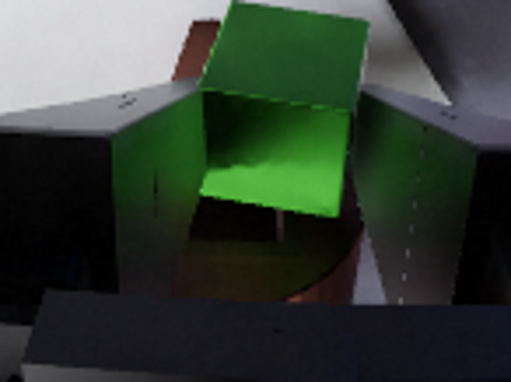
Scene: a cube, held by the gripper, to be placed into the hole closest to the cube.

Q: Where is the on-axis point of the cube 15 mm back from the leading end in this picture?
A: [284, 101]
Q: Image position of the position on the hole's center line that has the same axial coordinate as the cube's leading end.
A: [207, 165]
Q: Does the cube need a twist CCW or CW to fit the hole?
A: It needs an 11° twist CCW.
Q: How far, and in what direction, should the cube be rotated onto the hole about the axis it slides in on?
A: 11 degrees counterclockwise
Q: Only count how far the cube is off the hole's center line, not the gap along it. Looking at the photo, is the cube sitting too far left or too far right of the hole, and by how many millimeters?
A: Too far right, 14.3 mm
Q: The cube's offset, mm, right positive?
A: 14.3 mm
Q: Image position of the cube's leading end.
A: [280, 157]
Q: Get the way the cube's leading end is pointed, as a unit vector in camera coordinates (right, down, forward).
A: [-0.05, 0.77, 0.63]
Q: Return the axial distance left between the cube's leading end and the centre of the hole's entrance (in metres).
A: 0.0055
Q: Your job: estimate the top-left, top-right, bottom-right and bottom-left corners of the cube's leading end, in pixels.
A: [229, 102], [357, 122], [339, 219], [197, 195]
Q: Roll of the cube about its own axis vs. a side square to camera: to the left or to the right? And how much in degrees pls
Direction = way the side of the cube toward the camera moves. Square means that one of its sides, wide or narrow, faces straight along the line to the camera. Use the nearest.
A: 8° left
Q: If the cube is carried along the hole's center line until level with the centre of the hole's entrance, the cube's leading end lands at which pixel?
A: [279, 177]
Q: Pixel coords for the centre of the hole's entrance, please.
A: [207, 185]
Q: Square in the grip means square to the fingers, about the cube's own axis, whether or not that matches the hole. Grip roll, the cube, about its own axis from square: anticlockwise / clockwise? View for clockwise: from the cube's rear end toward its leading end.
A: Clockwise
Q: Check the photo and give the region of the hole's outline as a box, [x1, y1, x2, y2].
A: [126, 134, 283, 242]
